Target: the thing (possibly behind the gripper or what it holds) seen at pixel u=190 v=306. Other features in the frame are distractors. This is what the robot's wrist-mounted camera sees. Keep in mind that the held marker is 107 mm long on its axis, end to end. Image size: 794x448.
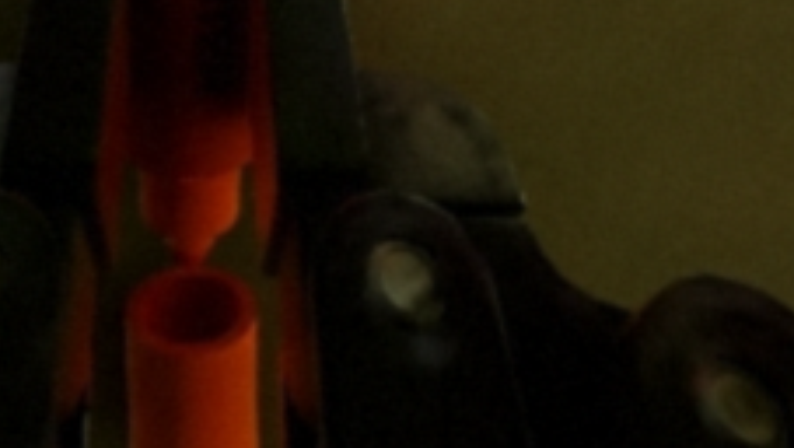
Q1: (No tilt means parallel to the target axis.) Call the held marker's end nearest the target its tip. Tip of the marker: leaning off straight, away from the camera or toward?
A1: Away
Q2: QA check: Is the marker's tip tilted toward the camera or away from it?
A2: The tip is tilted 7° away from the camera.
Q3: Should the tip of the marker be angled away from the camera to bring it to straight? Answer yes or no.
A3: no
